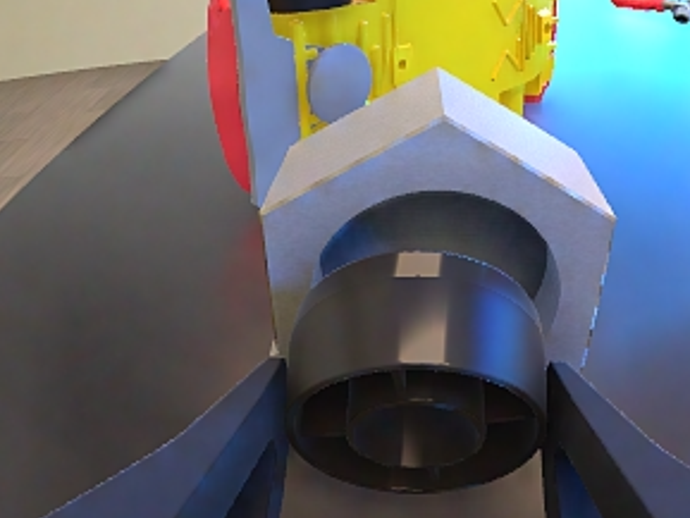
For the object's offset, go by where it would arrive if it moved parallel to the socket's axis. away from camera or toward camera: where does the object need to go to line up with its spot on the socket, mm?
toward camera, 4.1 mm
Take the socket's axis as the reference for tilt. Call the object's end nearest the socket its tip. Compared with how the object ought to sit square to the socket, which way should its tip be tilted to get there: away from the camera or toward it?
Away from the camera
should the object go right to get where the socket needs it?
yes
